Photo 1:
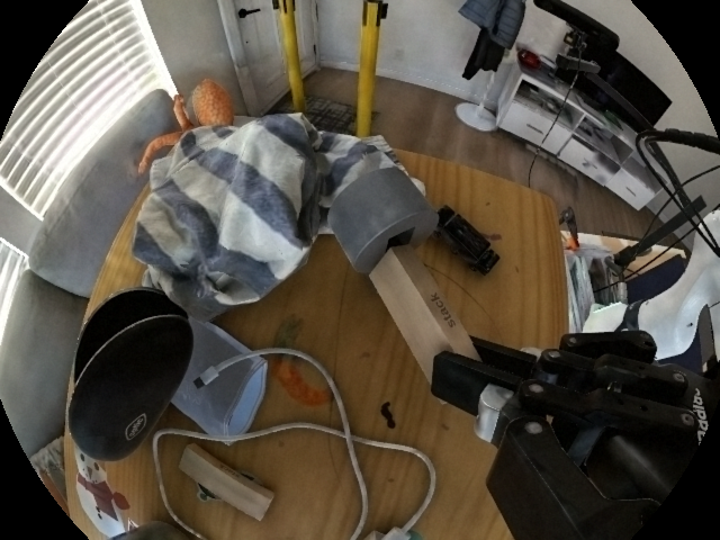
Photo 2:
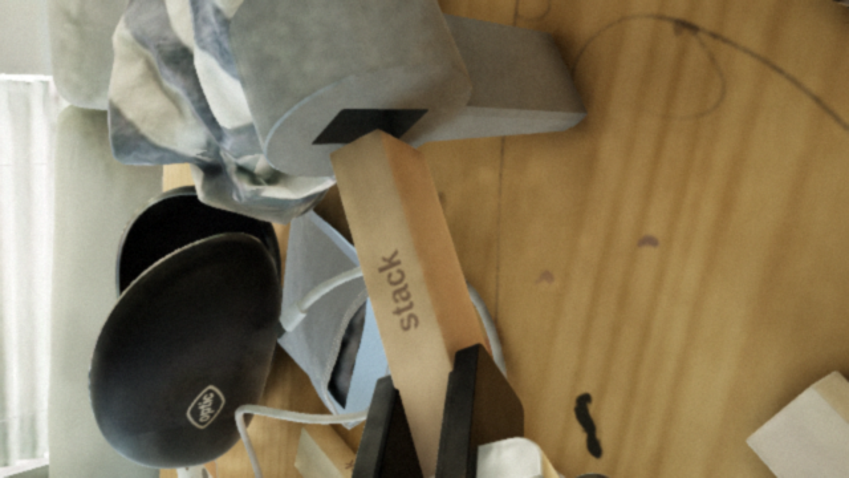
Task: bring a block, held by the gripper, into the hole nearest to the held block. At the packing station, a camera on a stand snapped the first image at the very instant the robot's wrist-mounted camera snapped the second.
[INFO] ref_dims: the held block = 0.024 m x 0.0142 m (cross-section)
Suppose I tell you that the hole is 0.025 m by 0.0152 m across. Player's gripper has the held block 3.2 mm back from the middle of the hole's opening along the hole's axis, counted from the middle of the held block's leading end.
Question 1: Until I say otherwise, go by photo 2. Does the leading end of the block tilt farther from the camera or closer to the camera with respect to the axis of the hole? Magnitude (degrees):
1 deg farther

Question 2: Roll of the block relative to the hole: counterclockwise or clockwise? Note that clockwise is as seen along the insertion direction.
clockwise

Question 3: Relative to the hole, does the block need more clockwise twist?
No.

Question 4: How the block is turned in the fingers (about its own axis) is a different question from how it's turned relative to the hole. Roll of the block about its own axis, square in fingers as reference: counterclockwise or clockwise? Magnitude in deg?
1 deg counterclockwise

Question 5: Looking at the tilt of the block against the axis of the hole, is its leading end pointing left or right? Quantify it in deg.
4 deg right

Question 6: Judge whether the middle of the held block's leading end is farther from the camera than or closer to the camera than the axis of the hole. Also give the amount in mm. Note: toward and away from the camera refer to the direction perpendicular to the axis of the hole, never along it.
8.6 mm farther

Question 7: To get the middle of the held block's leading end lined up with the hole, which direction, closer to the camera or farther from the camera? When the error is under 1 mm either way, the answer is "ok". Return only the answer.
closer

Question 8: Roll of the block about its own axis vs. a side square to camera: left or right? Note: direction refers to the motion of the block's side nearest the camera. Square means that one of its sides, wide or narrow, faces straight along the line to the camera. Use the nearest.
left

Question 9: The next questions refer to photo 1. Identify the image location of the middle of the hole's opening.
(398, 244)

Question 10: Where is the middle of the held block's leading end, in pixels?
(388, 259)

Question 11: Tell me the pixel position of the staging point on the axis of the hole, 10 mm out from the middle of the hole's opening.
(409, 260)

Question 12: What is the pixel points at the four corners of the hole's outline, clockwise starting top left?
(388, 238), (415, 226), (406, 249), (383, 261)

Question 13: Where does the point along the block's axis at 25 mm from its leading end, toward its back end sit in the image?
(414, 301)

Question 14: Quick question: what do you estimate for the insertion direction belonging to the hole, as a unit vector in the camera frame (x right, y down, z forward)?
[-0.48, -0.82, 0.32]

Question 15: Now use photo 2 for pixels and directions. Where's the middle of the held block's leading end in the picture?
(378, 152)

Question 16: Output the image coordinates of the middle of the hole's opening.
(371, 126)

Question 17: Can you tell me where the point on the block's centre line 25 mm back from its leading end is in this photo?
(406, 247)

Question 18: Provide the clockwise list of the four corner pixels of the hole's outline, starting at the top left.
(342, 108), (429, 109), (395, 141), (310, 144)

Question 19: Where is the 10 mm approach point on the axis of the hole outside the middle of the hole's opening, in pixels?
(385, 164)

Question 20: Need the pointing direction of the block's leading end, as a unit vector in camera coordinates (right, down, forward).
[-0.29, -0.92, 0.26]

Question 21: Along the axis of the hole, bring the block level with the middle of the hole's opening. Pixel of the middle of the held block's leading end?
(373, 141)

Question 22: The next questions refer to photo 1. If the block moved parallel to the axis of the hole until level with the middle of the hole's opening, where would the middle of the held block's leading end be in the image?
(385, 254)
